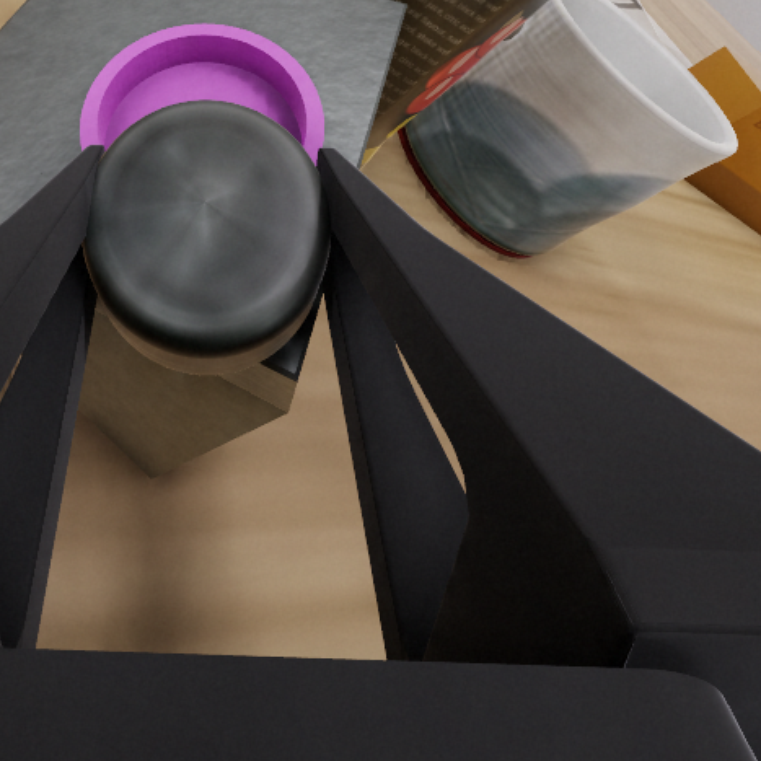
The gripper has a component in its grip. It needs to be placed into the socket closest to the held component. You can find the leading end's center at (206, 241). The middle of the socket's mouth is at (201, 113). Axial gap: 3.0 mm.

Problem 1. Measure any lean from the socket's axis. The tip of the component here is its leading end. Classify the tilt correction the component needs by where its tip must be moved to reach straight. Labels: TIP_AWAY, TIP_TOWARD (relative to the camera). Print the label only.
TIP_TOWARD
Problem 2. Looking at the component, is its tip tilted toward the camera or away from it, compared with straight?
away
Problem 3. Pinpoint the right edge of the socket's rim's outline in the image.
(305, 108)
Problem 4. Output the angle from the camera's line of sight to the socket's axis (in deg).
34 degrees
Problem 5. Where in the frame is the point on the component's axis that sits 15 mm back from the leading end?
(205, 209)
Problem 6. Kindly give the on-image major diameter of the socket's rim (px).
210 px
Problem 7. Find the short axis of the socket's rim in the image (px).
179 px
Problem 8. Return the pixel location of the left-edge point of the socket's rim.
(97, 119)
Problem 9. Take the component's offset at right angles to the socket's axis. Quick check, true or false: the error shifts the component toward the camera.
True
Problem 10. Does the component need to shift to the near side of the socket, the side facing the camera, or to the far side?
far
